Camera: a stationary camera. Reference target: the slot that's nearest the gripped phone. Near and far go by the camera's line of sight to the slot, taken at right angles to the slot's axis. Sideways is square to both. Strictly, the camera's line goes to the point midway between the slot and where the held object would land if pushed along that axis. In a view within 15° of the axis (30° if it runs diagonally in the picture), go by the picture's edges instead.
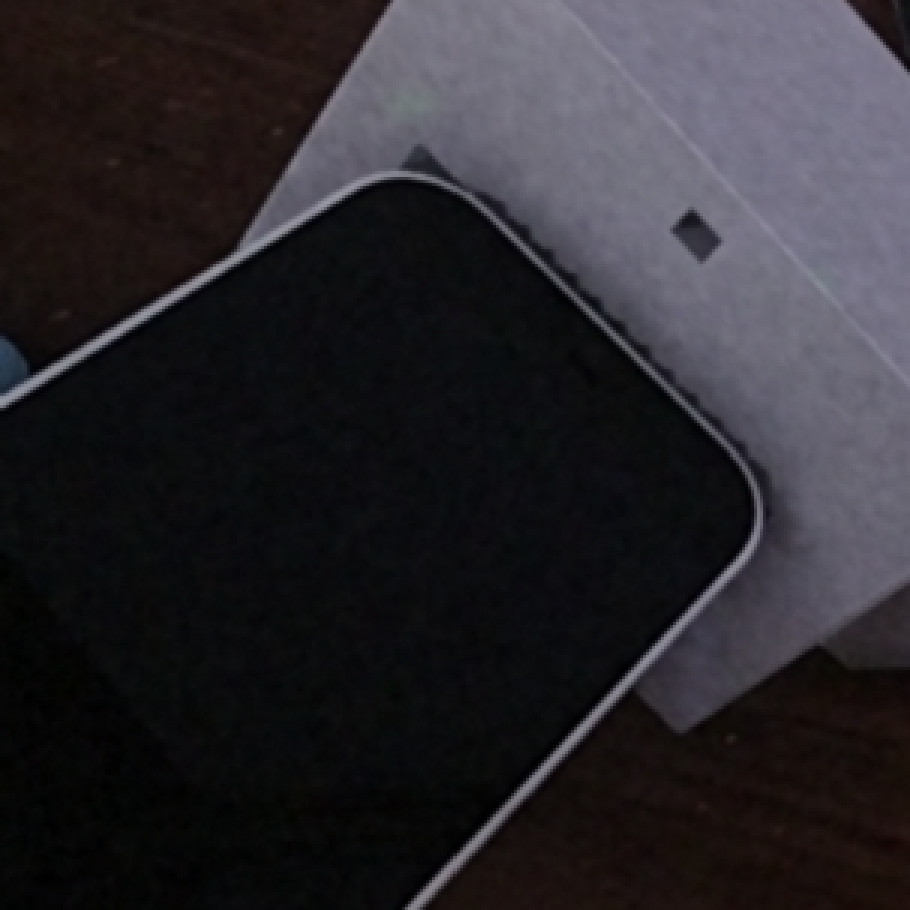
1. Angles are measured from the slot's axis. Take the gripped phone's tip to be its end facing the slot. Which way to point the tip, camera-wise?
Away from the camera.

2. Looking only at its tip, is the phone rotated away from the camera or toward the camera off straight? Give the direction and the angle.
Toward the camera, 3°

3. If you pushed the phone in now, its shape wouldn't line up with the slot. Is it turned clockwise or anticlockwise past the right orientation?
It's turned anticlockwise past it.

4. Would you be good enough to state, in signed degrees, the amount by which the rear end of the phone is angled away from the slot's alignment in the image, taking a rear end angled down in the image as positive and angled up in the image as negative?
+2°

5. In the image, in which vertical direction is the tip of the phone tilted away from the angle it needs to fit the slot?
Up

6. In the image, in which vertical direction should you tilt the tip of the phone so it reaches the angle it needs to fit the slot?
Down

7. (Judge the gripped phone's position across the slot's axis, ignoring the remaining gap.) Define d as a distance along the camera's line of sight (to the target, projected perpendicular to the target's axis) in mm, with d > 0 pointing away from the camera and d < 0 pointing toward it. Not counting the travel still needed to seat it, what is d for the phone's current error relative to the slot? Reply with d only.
-7.4
